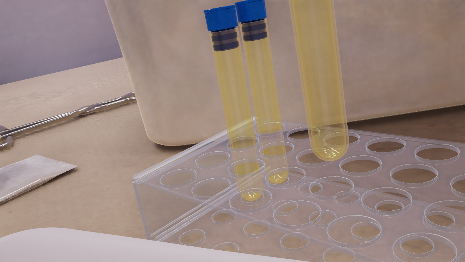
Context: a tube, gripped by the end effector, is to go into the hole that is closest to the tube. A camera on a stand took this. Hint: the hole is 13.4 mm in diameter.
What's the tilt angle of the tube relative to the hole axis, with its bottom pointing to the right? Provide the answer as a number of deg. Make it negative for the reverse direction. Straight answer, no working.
+1
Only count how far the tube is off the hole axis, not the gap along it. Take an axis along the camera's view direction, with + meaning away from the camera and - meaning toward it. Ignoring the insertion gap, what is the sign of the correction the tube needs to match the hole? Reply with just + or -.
+
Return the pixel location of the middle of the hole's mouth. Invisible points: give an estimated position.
(331, 186)
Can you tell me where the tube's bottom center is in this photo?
(331, 159)
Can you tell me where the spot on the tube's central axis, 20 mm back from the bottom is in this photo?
(323, 96)
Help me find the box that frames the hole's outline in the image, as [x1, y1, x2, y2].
[309, 176, 353, 196]
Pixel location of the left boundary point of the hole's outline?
(309, 187)
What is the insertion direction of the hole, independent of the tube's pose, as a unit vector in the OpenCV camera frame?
[0.17, 0.93, 0.32]
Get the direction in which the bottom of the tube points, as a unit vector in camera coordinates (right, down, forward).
[0.19, 0.93, 0.32]
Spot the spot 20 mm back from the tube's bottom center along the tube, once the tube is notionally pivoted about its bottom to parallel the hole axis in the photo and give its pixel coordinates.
(324, 96)
